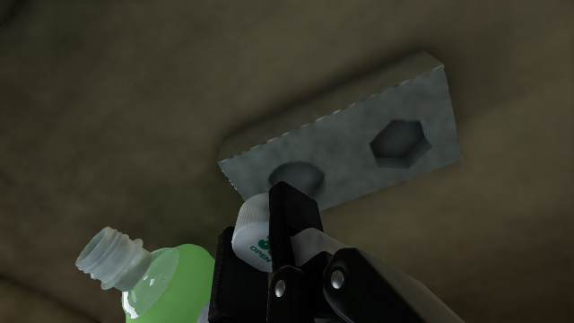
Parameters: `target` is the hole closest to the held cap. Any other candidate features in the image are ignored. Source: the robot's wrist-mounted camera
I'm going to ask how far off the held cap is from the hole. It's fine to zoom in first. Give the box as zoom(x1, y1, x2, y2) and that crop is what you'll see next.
zoom(210, 100, 390, 280)
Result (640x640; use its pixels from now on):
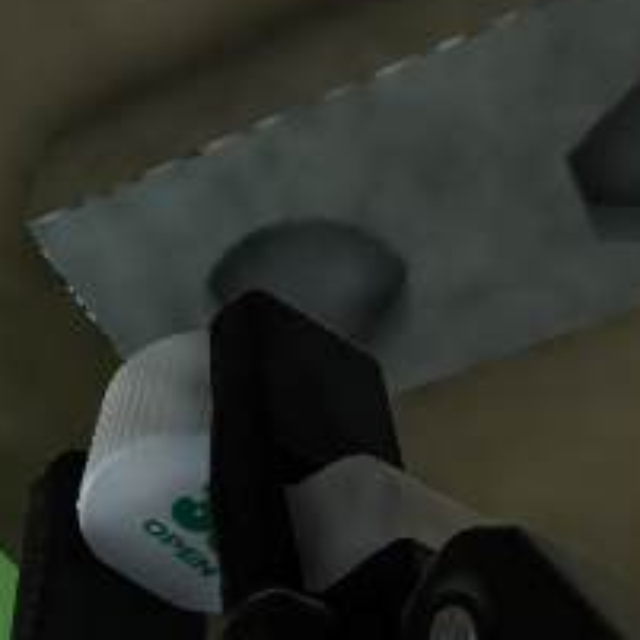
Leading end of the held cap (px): (227, 425)
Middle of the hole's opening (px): (309, 305)
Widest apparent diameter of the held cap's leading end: 251 px
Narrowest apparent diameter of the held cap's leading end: 180 px
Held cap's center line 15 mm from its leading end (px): (213, 524)
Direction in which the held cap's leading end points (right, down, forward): [0.07, -0.56, 0.82]
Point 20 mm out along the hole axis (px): (316, 399)
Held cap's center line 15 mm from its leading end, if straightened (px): (225, 524)
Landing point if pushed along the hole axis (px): (231, 265)
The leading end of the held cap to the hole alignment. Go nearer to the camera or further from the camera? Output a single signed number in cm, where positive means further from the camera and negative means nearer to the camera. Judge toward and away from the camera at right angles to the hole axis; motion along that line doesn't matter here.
0.78
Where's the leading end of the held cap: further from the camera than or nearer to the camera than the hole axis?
Nearer
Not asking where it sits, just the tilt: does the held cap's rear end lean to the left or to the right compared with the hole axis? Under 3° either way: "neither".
Left
